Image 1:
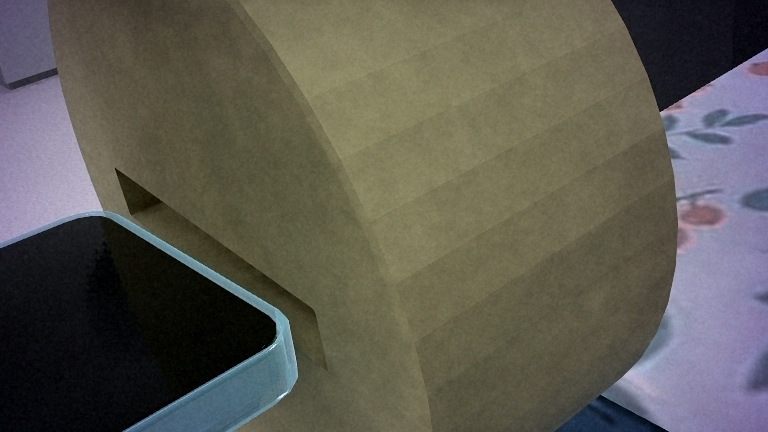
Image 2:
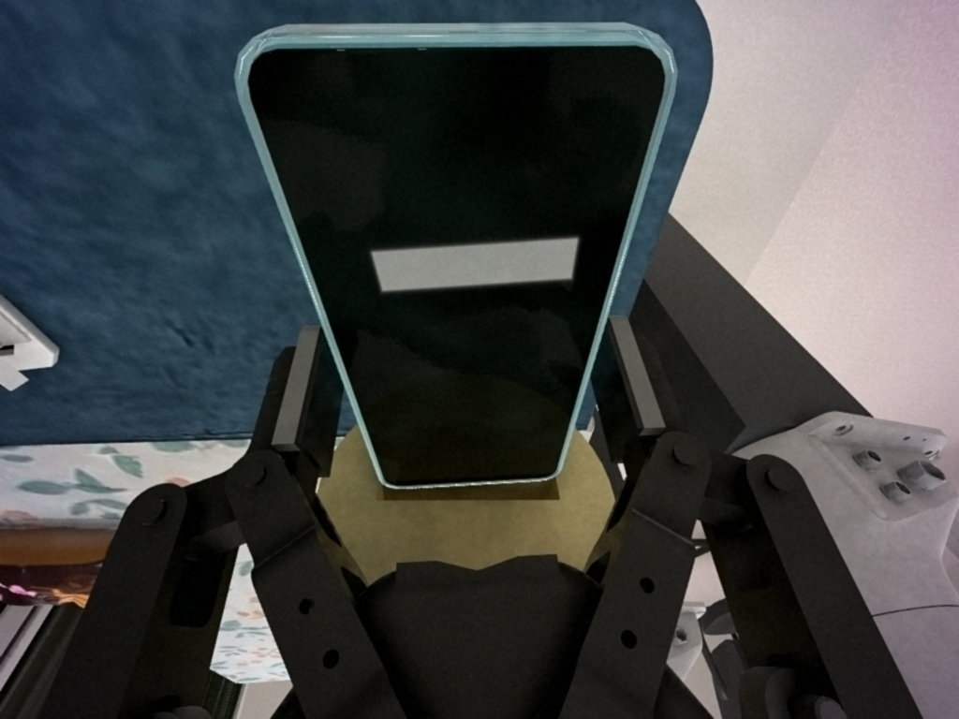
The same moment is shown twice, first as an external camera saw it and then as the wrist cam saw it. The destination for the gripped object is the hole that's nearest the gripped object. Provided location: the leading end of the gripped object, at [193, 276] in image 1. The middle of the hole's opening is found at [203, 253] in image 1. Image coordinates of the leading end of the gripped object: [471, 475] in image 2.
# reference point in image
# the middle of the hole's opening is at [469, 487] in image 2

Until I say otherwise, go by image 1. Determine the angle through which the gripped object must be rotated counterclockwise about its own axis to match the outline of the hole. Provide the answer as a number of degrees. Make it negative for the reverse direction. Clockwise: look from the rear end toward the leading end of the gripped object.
-1
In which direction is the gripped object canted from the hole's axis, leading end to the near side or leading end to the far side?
far side
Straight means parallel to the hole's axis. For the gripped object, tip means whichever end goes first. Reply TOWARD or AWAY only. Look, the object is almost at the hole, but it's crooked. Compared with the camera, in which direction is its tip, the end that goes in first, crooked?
AWAY
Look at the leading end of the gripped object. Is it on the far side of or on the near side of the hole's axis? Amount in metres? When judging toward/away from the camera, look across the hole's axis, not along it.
far side, 0.0028 m
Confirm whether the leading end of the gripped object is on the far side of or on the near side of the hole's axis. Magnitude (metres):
far side, 0.0028 m
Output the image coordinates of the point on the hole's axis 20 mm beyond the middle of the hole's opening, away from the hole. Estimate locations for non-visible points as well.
[104, 301]
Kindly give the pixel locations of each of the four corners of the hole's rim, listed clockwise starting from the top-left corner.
[114, 166], [314, 310], [328, 372], [130, 215]
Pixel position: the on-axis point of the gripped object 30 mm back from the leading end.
[41, 350]
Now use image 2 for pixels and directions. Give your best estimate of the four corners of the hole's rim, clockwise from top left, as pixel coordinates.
[379, 474], [555, 474], [560, 500], [375, 500]
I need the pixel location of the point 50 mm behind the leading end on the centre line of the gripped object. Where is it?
[469, 405]
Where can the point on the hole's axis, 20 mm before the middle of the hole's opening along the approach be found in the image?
[471, 461]
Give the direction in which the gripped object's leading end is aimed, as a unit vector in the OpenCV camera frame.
[0.00, 0.69, 0.72]
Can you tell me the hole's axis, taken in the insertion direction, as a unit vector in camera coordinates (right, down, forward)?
[-0.07, 0.73, 0.67]
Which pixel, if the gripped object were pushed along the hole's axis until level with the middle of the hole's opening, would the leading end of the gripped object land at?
[470, 478]
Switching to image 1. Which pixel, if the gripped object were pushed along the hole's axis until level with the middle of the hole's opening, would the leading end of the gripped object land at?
[207, 269]
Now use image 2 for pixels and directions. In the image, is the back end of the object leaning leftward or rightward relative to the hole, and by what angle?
Leftward, 4°
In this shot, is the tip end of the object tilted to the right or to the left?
It's tilted to the right.
